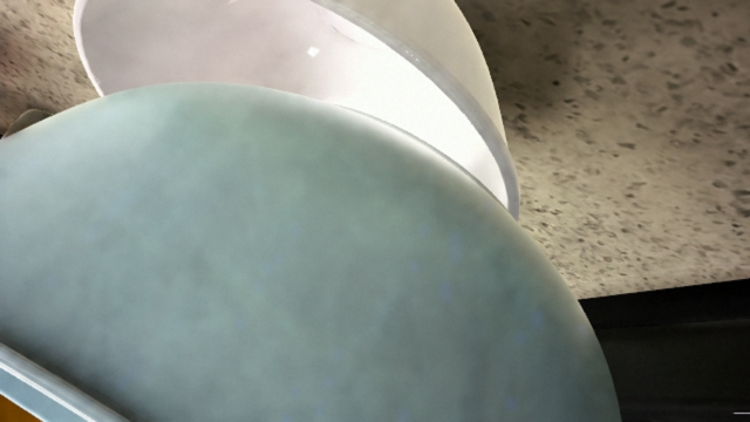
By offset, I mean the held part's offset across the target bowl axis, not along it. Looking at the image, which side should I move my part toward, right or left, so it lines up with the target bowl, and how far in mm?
Left, 31.0 mm

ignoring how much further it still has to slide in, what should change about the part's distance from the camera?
make it farther

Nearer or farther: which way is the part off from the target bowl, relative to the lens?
Nearer

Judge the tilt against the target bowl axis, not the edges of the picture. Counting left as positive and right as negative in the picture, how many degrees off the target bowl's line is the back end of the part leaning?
6°
